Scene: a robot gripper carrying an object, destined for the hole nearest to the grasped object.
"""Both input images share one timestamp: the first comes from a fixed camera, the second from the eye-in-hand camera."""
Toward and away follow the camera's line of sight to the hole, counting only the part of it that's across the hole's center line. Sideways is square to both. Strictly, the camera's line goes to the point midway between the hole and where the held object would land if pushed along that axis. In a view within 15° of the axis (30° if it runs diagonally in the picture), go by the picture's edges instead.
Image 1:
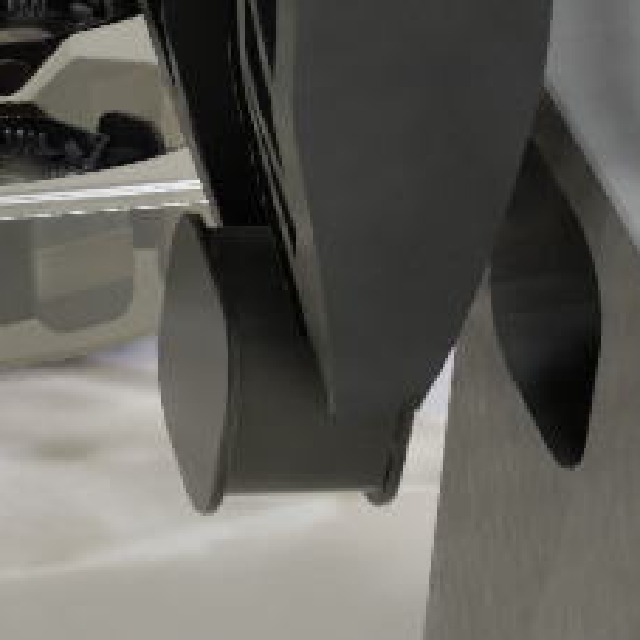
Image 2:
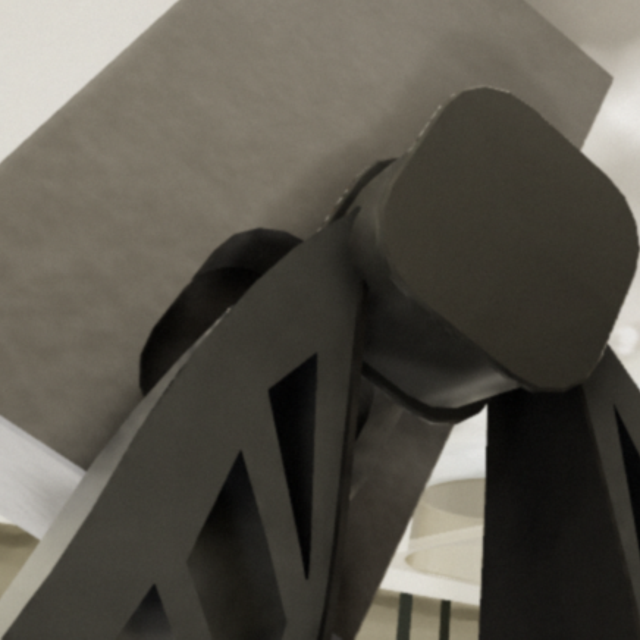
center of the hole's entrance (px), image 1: (542, 299)
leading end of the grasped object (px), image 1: (387, 355)
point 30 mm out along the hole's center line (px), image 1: (261, 340)
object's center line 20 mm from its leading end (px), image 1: (200, 363)
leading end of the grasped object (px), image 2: (417, 289)
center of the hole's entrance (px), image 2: (290, 363)
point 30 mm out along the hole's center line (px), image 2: (410, 266)
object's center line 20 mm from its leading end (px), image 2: (517, 234)
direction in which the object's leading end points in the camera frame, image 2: [-0.53, 0.33, 0.78]
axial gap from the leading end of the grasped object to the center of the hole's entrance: 14.2 mm
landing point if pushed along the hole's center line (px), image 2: (363, 330)
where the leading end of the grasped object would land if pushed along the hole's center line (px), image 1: (515, 335)

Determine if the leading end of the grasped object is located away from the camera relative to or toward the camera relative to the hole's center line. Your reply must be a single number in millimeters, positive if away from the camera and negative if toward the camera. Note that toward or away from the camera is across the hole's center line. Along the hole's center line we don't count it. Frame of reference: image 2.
10.8

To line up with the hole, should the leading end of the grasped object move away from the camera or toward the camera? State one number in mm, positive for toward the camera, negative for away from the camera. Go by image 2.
10.8

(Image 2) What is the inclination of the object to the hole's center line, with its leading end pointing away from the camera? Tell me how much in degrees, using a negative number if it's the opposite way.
4

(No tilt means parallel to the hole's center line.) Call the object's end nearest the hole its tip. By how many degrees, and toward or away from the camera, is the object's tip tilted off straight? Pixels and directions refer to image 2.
4 degrees, away from the camera.

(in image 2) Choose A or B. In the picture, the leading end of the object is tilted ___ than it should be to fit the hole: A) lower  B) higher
B

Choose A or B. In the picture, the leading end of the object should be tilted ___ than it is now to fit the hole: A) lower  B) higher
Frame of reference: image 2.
A

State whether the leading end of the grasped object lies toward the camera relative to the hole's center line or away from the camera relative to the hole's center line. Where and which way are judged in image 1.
away

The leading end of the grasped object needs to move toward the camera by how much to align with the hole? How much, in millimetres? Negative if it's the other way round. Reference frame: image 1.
10.6
